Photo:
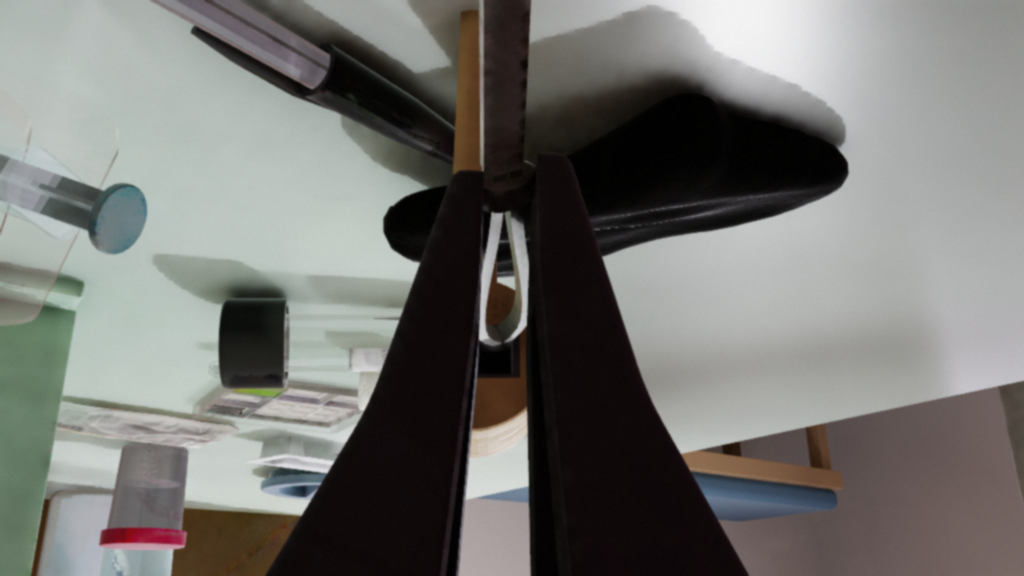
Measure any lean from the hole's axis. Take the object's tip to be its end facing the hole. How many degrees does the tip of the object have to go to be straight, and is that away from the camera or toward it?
7°, away from the camera

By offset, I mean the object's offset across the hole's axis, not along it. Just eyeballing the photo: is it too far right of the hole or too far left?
It's too far right.

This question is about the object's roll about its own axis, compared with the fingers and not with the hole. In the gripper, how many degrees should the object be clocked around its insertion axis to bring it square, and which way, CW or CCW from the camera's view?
20° CW

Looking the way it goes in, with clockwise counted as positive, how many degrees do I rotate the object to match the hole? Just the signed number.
+18
